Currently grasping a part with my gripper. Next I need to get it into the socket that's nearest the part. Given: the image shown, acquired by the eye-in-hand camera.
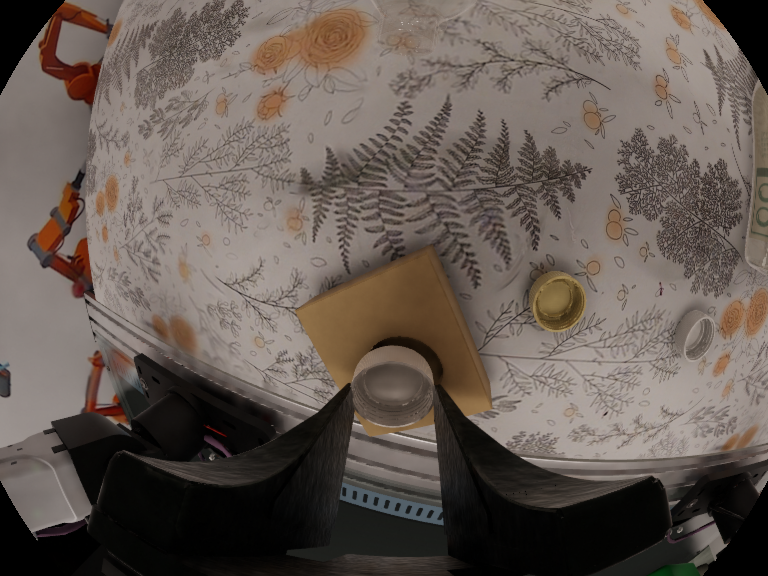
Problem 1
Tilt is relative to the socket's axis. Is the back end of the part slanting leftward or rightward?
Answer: It slants rightward.
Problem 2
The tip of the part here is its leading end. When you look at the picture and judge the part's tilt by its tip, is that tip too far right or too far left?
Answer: The tip is too far left.
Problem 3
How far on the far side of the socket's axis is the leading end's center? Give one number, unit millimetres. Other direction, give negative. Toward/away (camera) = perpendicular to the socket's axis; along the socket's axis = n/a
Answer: 2.7
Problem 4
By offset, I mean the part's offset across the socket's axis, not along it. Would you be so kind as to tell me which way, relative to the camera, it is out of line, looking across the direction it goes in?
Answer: Away from the camera
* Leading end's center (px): [393, 377]
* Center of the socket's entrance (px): [403, 371]
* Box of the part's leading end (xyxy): [355, 344, 431, 406]
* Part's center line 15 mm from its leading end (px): [392, 395]
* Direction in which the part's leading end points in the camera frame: [0.06, -0.30, 0.95]
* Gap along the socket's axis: 4.4 mm
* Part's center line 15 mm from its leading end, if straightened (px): [386, 394]
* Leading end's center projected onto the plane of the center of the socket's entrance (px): [395, 373]
